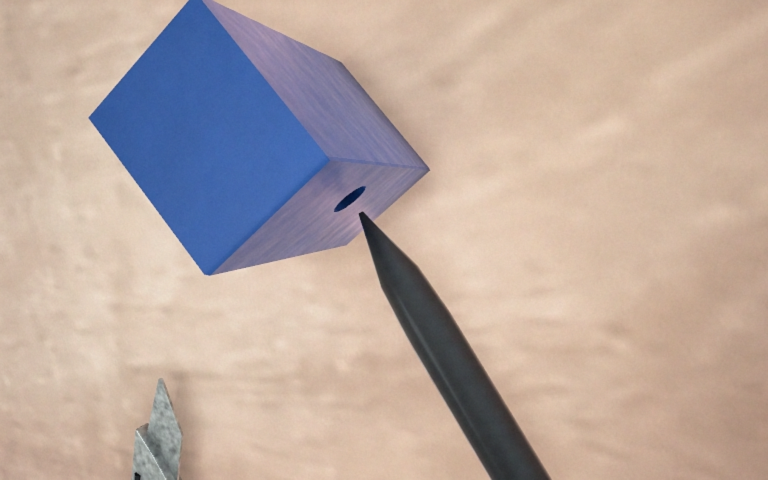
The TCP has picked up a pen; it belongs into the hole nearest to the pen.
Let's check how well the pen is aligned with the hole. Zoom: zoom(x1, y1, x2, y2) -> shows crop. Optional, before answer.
zoom(270, 150, 480, 360)
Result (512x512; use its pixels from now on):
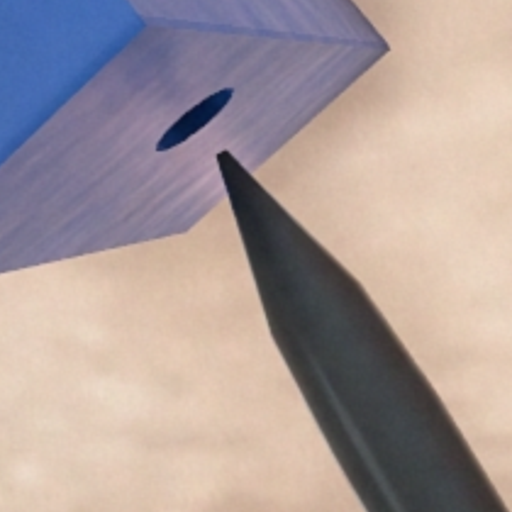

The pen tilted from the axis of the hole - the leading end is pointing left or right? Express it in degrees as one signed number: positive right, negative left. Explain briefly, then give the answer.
Leading end at (221, 153)
30 mm back along its center line: (427, 496)
If it were straight, that would be at (471, 465)
The difference has a component of 53.2 px left
At about 13.62 px/mm, that's 53.2 / 13.62 = 3.9 mm
Its tail end leans asin(3.9 / 30) = 7° that way, so its leading end points right
So: +7

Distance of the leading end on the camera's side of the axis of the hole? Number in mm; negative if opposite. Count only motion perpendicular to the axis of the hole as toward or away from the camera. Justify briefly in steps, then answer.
Leading end at (221, 153), hole at (194, 120)
Gap along the axis ≈ 2.9 mm
Pushed straight in, it lands at (197, 123)
Its miss has a component of 4.8 px away from the camera
Scale that way ≈ 2.96 px/mm
Offset = 4.8 / 2.96 = 1.6 mm
So: -1.6

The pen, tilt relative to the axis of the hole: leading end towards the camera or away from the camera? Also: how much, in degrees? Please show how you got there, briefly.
If it were straight, the pen would be seen about 78° from end-on
It's seen about 78° from end-on
Its tail end leans 78 - 78 = 0°
So: 0°
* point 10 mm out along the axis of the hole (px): (276, 222)
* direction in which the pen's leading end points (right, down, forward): [-0.51, -0.85, 0.16]
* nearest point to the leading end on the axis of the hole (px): (218, 149)
